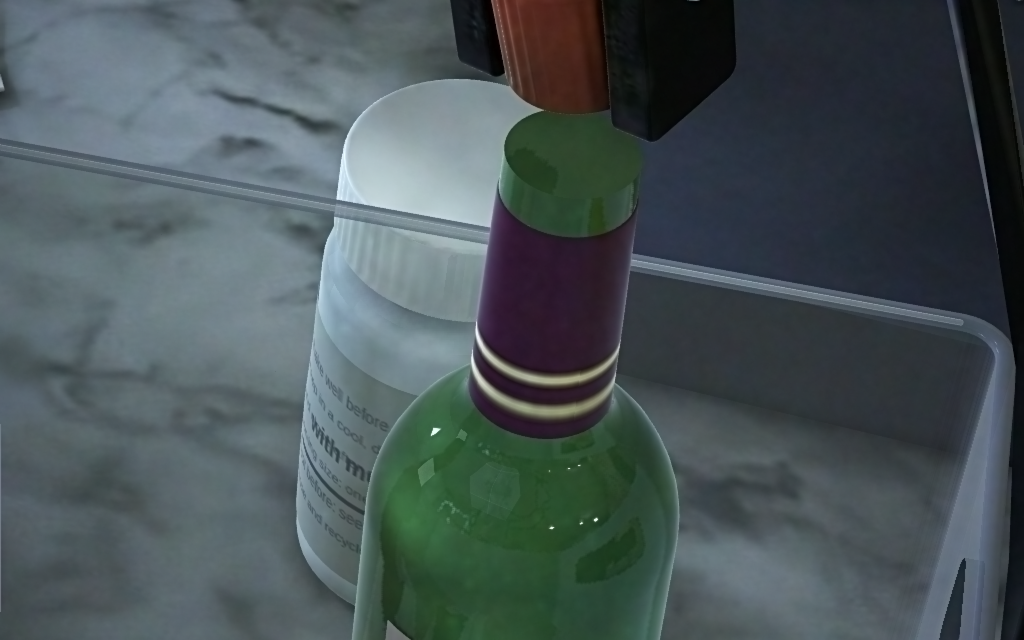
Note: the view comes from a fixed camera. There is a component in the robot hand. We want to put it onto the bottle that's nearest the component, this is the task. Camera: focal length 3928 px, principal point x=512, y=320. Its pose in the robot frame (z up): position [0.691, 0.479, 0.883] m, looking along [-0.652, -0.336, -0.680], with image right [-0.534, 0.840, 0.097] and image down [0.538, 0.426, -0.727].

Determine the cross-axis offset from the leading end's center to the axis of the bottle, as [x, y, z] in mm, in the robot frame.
[-1.8, -1.0, 0.0]
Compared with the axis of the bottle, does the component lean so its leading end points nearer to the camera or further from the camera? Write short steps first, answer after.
Leading end at x=587, y=59
10 mm back along its center line: x=578, y=6
If it were straight, that would be at x=595, y=5
The difference has a component of 2.5 px nearer to the camera
At about 4.38 px/mm, that's 2.5 / 4.38 = 0.6 mm
Its rear end leans asin(0.6 / 10) = 3° that way, so its leading end points further from the camera
Answer: Further
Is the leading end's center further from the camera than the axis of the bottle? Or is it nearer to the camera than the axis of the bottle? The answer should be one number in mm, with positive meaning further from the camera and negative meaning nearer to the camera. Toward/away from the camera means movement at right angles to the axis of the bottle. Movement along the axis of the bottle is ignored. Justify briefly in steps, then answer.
Leading end at x=587, y=59, bottle at x=573, y=152
Gap along the axis ≈ 19.5 mm
Pushed straight on, it lands at x=572, y=161
Its miss has a component of 9.2 px nearer to the camera
Scale that way ≈ 4.41 px/mm
Offset = 9.2 / 4.41 = 2.1 mm
Answer: -2.1
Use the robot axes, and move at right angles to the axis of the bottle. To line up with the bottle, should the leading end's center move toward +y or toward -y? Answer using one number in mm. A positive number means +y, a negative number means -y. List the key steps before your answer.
Move to the right ≈ -0.1 mm, along [-0.45, 0.89, 0.00]
Move further from the camera ≈ 2.1 mm, along [-0.89, -0.45, 0.00]
y: -0.1 × 0.89 + 2.1 × -0.45 = -1.0 mm
Answer: -1.0
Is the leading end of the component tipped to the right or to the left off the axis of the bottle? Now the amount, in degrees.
Right, 13°
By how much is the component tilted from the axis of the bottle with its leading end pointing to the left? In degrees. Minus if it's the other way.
-13
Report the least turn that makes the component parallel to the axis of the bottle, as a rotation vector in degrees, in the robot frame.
[-10, -9, 0]
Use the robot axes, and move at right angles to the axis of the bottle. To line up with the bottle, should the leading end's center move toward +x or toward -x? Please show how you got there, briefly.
Move to the right ≈ -0.1 mm, along [-0.45, 0.89, 0.00]
Move further from the camera ≈ 2.1 mm, along [-0.89, -0.45, 0.00]
x: -0.1 × -0.45 + 2.1 × -0.89 = -1.8 mm
Answer: -x
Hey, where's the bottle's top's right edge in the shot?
x=643, y=162
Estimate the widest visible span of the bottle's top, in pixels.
139 px
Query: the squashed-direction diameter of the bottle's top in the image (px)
90 px
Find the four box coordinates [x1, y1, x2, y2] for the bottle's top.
[504, 107, 642, 198]
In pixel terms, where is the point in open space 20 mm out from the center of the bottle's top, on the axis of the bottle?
x=588, y=47
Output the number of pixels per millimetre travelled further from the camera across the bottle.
4.4
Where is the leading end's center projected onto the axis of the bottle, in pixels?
x=588, y=50
